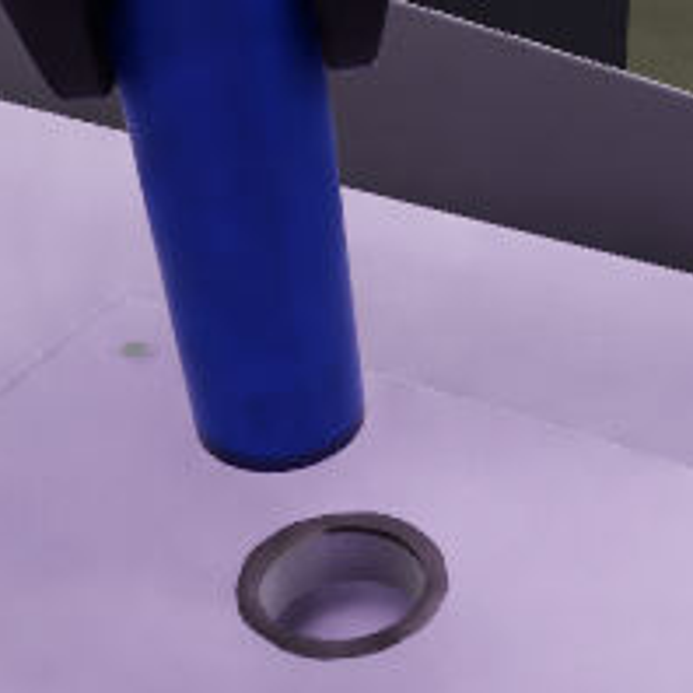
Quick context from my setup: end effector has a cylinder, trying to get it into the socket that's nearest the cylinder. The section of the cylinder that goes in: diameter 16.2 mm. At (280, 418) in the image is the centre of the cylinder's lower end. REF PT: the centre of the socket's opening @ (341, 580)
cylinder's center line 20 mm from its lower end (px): (250, 237)
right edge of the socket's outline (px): (425, 569)
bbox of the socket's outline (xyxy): [258, 525, 424, 639]
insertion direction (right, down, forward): [0.06, 0.69, 0.72]
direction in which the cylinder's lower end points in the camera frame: [0.07, 0.64, 0.76]
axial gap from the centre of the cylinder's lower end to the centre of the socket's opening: 1.97 cm
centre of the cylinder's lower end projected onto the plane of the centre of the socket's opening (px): (303, 573)
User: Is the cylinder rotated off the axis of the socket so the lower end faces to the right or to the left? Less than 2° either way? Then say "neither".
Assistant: neither
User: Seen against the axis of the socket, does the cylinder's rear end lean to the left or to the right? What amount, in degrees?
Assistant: 0.8° left
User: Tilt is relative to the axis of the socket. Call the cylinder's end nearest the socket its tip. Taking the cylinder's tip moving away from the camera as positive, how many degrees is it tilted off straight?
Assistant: 3.9°
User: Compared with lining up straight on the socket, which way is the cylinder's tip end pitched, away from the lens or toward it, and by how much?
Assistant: Away from the lens, 3.9°
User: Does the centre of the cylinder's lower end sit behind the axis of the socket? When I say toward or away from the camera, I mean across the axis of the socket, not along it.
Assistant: yes
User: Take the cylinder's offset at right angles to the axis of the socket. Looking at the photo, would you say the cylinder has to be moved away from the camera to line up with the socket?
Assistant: No
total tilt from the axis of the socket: 4.0°
